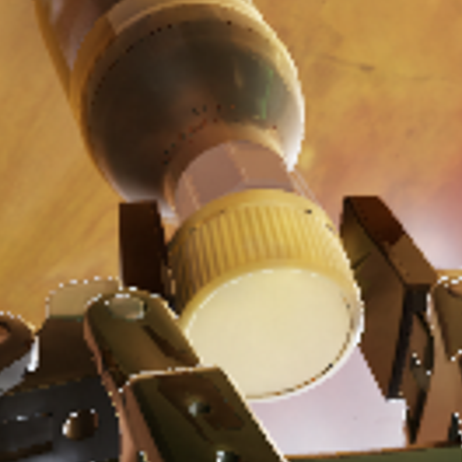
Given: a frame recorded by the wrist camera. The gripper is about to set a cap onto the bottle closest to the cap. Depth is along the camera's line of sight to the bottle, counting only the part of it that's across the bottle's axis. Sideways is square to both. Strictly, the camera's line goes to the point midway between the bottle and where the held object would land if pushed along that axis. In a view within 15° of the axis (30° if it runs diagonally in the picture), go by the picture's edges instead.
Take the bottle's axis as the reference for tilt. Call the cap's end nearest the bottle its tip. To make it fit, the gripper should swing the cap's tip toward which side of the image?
Left
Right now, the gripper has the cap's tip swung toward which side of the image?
Right
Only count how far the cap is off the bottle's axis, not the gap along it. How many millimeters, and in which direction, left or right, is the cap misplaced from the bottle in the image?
3 mm, left
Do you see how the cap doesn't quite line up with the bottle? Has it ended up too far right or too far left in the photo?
It's ended up too far left.
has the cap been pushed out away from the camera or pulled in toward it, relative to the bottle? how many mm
pulled in toward the camera, 2 mm
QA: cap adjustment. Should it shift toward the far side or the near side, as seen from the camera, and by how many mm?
Far side, 2 mm
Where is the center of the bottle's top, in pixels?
(259, 239)
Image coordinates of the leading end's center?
(251, 266)
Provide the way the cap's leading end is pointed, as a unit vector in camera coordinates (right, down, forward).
[-0.02, -0.51, 0.86]
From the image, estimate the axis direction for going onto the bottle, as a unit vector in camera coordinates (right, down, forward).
[-0.12, -0.45, 0.88]
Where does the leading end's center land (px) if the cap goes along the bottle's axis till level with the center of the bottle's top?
(239, 239)
